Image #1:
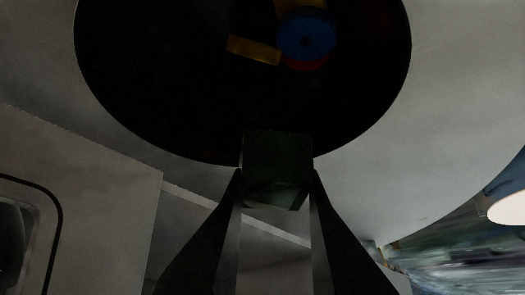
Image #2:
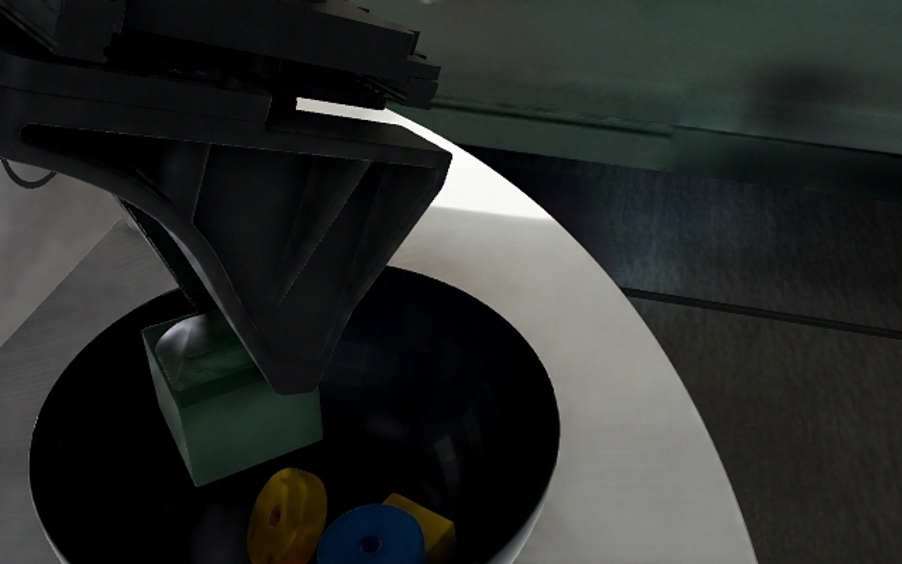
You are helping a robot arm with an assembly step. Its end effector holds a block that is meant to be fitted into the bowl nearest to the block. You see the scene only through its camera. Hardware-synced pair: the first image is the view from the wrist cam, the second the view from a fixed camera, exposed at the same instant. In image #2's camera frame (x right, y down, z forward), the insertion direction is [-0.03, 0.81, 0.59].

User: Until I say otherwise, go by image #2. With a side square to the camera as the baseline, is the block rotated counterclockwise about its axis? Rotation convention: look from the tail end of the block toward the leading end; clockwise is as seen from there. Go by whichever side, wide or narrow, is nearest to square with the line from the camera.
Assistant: yes
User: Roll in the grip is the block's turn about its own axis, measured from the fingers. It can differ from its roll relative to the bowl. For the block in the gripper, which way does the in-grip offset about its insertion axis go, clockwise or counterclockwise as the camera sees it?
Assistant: clockwise
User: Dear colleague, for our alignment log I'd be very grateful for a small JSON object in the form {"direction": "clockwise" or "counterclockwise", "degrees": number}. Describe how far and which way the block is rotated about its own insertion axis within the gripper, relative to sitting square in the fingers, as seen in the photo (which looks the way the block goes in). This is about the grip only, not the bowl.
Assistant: {"direction": "clockwise", "degrees": 10}
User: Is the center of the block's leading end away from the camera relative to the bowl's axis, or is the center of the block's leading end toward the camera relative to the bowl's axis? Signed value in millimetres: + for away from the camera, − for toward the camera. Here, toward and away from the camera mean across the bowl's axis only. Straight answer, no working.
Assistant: -25.9
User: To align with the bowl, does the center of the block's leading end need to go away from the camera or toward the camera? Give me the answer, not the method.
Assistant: away
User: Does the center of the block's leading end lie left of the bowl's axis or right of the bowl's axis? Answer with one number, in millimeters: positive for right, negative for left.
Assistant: -19.9
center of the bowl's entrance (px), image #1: x=245, y=89
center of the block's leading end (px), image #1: x=272, y=149
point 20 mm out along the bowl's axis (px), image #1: x=244, y=117
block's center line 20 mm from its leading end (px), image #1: x=272, y=179
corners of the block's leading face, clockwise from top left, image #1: x=244, y=127, x=311, y=133, x=296, y=167, x=238, y=162
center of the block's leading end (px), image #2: x=240, y=422
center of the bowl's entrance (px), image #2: x=303, y=404
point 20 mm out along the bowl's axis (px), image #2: x=299, y=359
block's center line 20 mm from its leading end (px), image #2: x=231, y=372
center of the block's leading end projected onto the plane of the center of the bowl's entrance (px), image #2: x=247, y=470
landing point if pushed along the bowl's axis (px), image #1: x=272, y=121
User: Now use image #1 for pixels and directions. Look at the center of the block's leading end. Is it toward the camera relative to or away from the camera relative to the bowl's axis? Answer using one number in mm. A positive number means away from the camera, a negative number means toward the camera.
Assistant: 28.6
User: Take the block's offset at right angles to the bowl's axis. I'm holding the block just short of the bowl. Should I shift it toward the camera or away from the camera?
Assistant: I should shift it toward the camera.
